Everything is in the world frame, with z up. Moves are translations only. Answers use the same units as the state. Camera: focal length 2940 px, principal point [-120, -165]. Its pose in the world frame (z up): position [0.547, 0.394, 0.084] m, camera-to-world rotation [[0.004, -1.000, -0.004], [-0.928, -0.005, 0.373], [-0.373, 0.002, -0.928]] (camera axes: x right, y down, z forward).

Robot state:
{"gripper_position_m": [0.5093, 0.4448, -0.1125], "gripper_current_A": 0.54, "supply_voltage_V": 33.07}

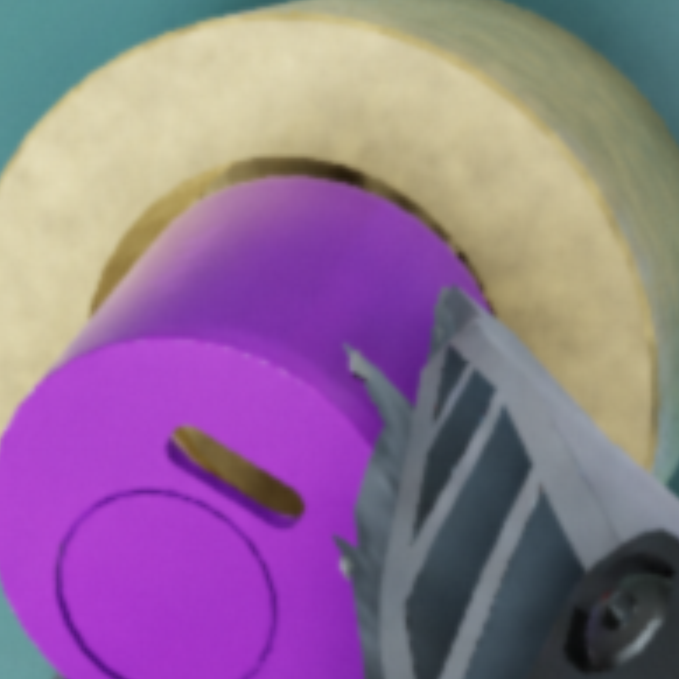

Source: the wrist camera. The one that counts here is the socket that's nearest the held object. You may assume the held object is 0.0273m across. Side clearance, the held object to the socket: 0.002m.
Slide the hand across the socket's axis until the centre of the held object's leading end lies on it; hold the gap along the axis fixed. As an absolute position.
[0.5072, 0.4477, -0.1125]
